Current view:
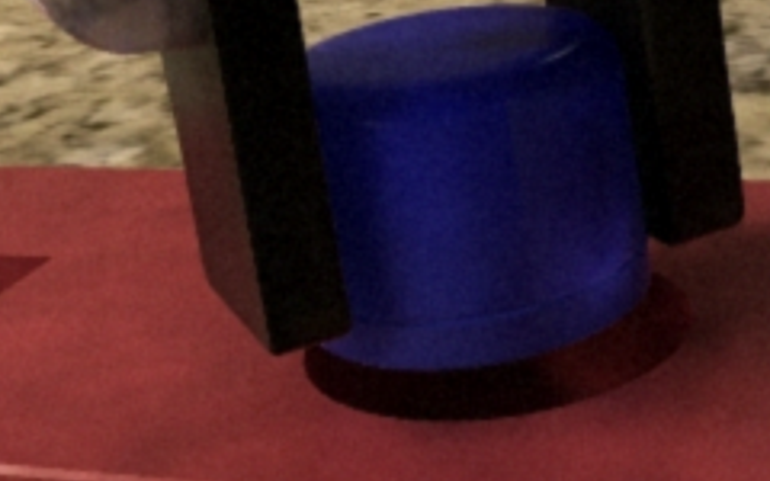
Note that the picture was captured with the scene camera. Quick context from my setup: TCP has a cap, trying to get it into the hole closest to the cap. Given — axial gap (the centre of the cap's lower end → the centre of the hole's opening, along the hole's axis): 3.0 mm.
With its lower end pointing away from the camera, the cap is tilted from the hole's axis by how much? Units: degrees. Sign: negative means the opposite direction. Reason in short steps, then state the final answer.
Lower end at (479, 295)
20 mm back along its center line: (445, 80)
If it were straight, that would be at (449, 80)
The difference has a component of 0.4 px away from the camera
At about 3.32 px/mm, that's 0.4 / 3.32 = 0.1 mm
Its upper end leans asin(0.1 / 20) = 0° that way
Final answer: 0
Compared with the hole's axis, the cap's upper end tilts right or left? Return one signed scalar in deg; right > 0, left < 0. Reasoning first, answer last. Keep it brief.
Lower end at (479, 295)
20 mm back along its center line: (445, 80)
If it were straight, that would be at (449, 80)
The difference has a component of 3.7 px left
At about 11.79 px/mm, that's 3.7 / 11.79 = 0.3 mm
Its upper end leans asin(0.3 / 20) = 1° that way, so its lower end points right
Final answer: -1
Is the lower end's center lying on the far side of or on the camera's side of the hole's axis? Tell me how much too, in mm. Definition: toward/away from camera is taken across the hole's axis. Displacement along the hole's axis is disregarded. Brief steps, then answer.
Lower end at (479, 295), hole at (497, 331)
Gap along the axis ≈ 3.0 mm
Pushed straight in, it lands at (483, 326)
Its miss has a component of 6.3 px away from the camera
Scale that way ≈ 4.51 px/mm
Offset = 6.3 / 4.51 = 1.4 mm
Final answer: 1.4 mm to the far side
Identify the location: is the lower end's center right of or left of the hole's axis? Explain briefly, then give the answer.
Lower end at (479, 295), hole at (497, 331)
Gap along the axis ≈ 3.0 mm
Pushed straight in, it lands at (483, 326)
Its miss has a component of 13.1 px left
Scale that way ≈ 11.25 px/mm
Offset = 13.1 / 11.25 = 1.2 mm
Final answer: left
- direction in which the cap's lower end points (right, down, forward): [0.13, 0.92, 0.37]
